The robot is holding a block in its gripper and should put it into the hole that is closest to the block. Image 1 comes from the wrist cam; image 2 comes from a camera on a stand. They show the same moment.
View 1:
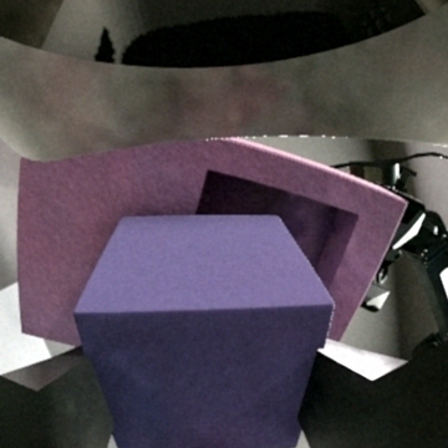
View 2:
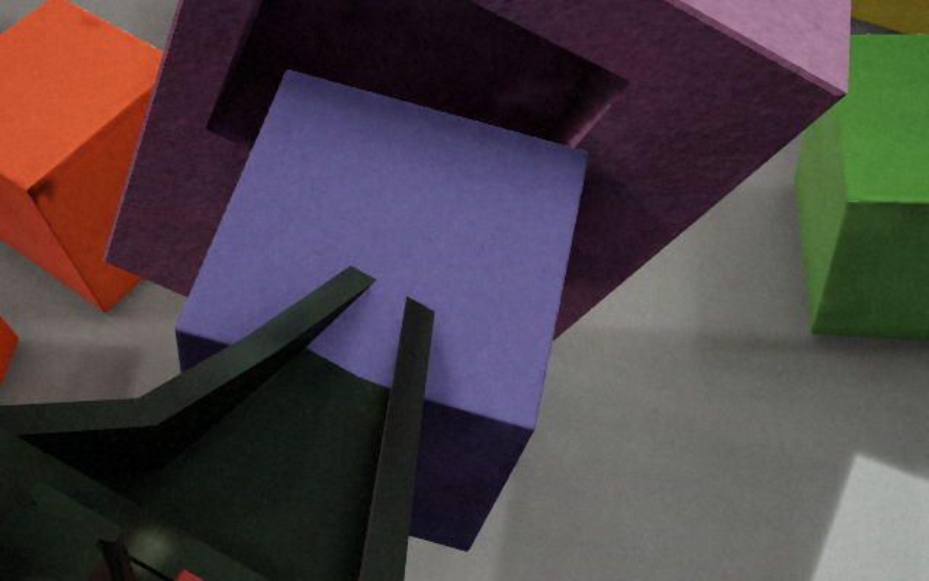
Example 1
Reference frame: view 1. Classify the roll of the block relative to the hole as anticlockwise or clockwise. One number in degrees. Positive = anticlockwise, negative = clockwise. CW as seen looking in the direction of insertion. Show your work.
Across its leading end, its midline runs from (129, 286) to (275, 283)
Matched to the hole, that would run from (129, 270) to (271, 299)
So it's rolled about 14° anticlockwise
So: +14
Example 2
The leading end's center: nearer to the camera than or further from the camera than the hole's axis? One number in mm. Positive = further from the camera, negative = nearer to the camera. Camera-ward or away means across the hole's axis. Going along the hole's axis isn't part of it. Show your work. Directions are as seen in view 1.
View 1: leading end at (202, 285), hole at (265, 266)
View 2: leading end at (417, 202), hole at (400, 108)
Let g be the gap along the axis, d the offset away from view 1's camera, and s the offset to the right in view 1
s ≈ -26.3 mm
In view 1 it looks -2.4 mm out along the axis: 0.48 g + 0.86 d + 0.18 s = -2.4
In view 2 it looks 17.0 mm out along the axis: 0.75 g - 0.21 d - 0.63 s = 17.0
Solving: g = 1.2 mm, d = 2.1 mm
So: +2.1
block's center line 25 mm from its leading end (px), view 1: (204, 321)
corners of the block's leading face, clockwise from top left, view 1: (121, 216), (281, 215), (268, 339), (137, 342)
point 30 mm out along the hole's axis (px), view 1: (280, 307)
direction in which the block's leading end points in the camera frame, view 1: [-0.07, -0.50, 0.86]
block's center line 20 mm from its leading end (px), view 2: (393, 278)
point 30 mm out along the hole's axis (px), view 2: (356, 230)
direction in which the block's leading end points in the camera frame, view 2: [0.22, -0.80, 0.56]
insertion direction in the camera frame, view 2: [0.22, -0.80, 0.55]
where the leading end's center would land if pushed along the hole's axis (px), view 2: (419, 198)
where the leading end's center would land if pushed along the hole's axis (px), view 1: (202, 283)
